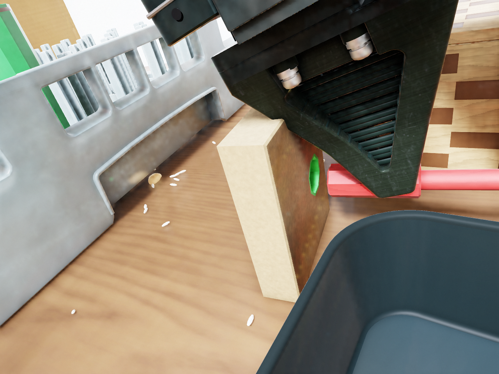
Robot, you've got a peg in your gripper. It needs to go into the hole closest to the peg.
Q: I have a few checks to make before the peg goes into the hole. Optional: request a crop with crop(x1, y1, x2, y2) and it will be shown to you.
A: crop(280, 90, 480, 290)
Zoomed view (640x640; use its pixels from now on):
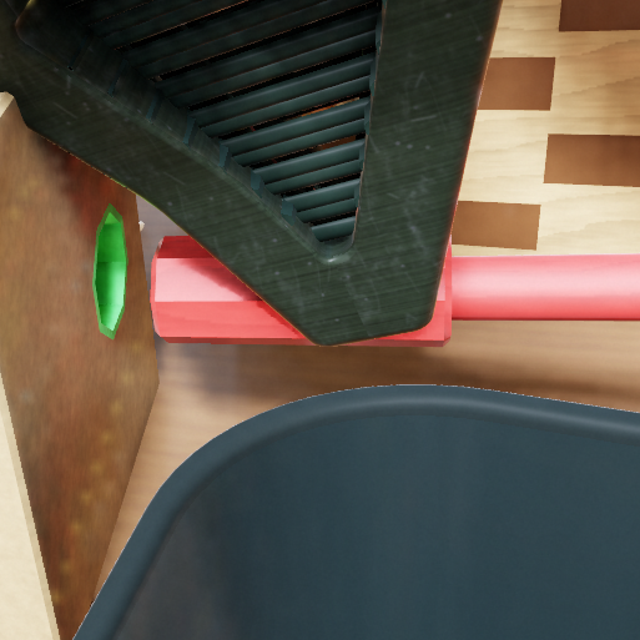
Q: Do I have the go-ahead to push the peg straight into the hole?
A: Not yet. Shift the peg 2 mm up in the image. Then push it straight in.
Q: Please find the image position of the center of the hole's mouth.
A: (111,272)
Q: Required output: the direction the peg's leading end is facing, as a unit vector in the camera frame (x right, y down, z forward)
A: [-0.90, 0.00, 0.43]
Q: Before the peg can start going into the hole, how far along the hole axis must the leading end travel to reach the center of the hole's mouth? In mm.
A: 7 mm
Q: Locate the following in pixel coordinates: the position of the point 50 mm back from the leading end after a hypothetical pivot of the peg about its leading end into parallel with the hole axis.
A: (581,298)
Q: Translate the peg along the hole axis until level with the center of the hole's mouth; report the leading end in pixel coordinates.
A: (109,289)
